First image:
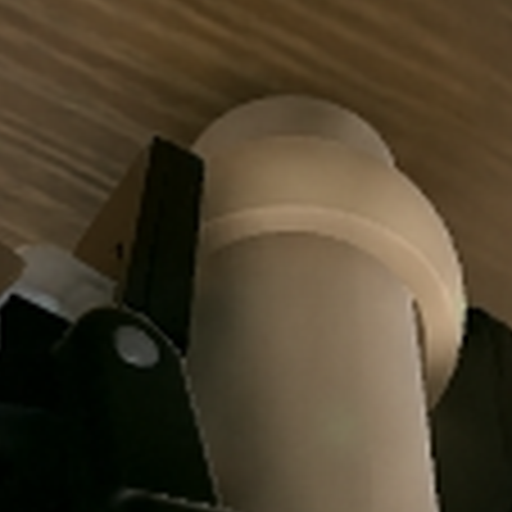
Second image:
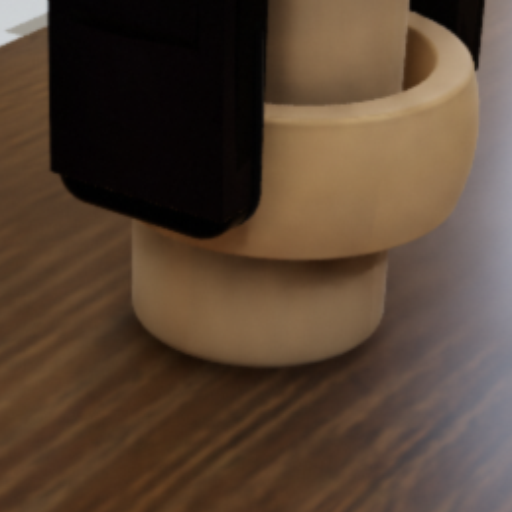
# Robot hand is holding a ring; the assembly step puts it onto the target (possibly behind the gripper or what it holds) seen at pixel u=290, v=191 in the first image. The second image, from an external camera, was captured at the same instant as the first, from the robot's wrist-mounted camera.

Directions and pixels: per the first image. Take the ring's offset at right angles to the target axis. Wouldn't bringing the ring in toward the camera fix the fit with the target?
Yes
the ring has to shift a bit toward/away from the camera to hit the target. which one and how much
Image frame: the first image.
toward, 1.9 mm
